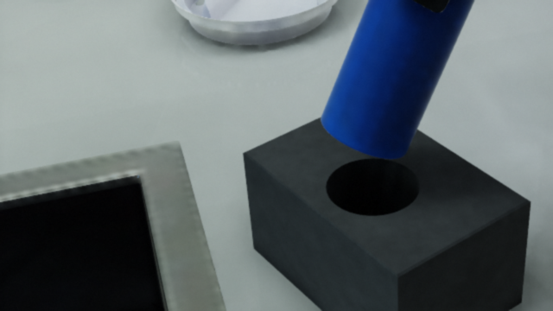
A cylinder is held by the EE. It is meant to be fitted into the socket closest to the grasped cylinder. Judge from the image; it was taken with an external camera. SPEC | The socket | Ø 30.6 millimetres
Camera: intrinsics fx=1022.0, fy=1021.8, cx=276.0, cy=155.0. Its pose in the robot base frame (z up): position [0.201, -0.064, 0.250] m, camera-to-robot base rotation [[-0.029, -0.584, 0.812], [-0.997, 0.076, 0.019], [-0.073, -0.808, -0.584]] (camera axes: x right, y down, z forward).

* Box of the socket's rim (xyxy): [326, 158, 419, 215]
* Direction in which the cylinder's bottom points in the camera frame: [-0.34, 0.85, 0.40]

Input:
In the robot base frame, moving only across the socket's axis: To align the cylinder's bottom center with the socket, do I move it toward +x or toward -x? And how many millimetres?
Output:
4.6 mm -x
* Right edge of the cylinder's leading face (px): [406, 151]

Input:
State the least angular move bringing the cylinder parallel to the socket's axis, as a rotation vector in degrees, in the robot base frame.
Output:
[-24, -10, 0]
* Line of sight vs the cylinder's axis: 69°
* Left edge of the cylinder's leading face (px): [320, 119]
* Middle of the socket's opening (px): [372, 186]

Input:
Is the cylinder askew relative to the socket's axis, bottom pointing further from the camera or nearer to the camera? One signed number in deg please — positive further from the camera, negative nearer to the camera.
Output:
-12

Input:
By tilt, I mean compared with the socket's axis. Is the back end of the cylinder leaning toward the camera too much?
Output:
No
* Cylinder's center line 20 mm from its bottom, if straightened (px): [361, 82]
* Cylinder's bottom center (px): [363, 135]

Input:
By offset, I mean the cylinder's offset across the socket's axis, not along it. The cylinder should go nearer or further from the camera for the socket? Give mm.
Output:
Nearer, 4.4 mm.

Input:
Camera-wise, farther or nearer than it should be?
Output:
Farther

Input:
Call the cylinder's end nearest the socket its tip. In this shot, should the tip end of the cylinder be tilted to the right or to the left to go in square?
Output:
It should be tilted to the right.

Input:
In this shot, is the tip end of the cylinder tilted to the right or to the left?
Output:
It's tilted to the left.
